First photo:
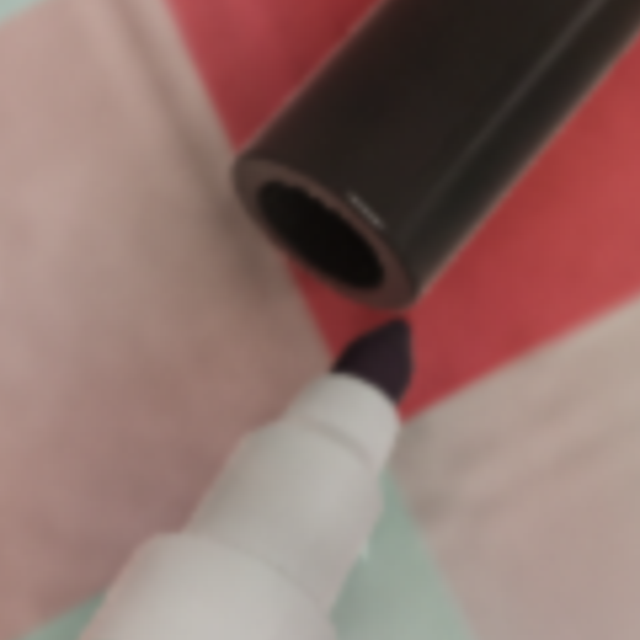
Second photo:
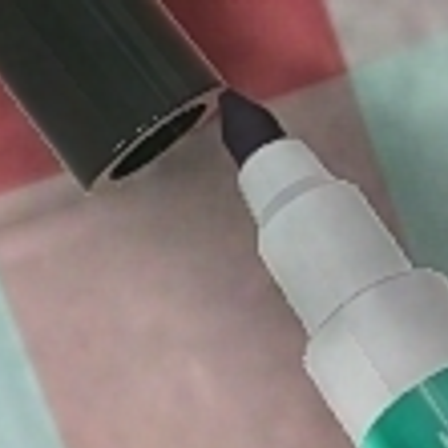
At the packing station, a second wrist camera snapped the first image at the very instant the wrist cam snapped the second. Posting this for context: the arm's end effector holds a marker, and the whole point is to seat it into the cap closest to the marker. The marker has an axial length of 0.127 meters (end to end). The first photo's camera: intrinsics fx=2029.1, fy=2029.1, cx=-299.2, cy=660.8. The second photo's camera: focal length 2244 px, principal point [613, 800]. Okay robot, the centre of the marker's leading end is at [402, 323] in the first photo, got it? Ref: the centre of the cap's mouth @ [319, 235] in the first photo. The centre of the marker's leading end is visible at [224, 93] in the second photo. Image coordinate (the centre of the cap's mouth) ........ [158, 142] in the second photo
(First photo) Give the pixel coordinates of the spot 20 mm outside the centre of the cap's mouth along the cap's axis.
[132, 447]
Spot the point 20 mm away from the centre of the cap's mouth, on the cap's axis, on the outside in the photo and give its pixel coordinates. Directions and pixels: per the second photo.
[295, 318]
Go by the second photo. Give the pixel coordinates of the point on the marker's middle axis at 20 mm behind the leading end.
[338, 266]
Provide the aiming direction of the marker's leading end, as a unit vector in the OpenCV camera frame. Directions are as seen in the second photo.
[-0.53, -0.83, 0.18]
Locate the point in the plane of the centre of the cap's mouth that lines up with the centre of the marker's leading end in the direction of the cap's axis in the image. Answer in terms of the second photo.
[218, 85]
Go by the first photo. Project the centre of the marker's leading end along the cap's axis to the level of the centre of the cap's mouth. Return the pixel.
[410, 314]
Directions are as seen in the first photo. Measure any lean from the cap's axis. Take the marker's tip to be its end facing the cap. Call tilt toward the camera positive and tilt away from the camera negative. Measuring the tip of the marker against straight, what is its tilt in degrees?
-20°
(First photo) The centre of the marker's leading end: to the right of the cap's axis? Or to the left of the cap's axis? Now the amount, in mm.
8.4 mm right
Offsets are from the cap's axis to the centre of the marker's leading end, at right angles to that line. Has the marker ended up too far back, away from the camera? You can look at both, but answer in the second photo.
No
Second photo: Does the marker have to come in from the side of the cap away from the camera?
No
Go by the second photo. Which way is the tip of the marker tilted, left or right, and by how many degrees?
Right, 4 degrees
